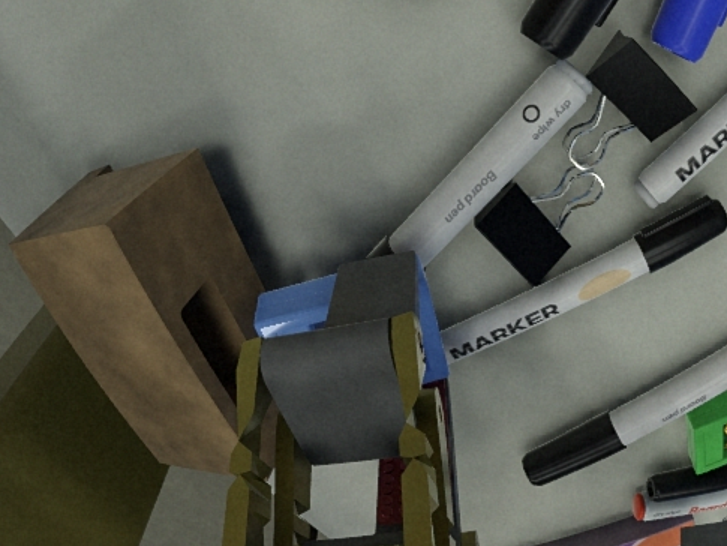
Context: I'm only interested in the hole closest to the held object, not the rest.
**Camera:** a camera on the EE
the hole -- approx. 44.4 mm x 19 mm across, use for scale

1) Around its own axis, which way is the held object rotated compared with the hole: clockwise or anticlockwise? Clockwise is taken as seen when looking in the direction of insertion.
anticlockwise

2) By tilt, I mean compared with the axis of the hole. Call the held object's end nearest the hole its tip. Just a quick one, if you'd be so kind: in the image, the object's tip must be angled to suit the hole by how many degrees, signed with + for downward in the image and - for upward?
-13.1°

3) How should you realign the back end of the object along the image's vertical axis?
Tilt it down

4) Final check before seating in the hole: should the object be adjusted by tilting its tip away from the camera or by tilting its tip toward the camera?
It should be adjusted by tilting its tip 19.4° away from the camera.

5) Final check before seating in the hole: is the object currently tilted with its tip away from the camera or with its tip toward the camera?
It is tilted with its tip 19.4° toward the camera.

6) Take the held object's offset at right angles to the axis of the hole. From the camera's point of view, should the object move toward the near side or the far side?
Toward the near side.

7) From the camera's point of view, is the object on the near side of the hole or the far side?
The far side.

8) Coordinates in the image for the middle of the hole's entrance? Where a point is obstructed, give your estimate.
(227, 349)

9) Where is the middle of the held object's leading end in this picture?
(277, 356)

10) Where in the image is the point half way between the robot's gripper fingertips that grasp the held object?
(398, 333)

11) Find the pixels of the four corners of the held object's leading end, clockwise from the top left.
(255, 292), (298, 382), (298, 415), (251, 325)

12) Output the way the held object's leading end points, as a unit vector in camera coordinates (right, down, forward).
[-0.96, 0.26, 0.03]

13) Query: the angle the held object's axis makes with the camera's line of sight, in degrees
74.9

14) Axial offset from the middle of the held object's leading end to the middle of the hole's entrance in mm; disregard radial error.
7 mm

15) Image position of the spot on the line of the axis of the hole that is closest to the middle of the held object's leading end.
(243, 349)

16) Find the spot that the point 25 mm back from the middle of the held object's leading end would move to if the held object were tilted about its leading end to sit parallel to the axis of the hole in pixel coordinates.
(343, 356)

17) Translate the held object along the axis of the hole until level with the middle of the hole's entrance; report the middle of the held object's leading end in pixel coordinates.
(261, 356)

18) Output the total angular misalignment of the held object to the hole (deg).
23.3
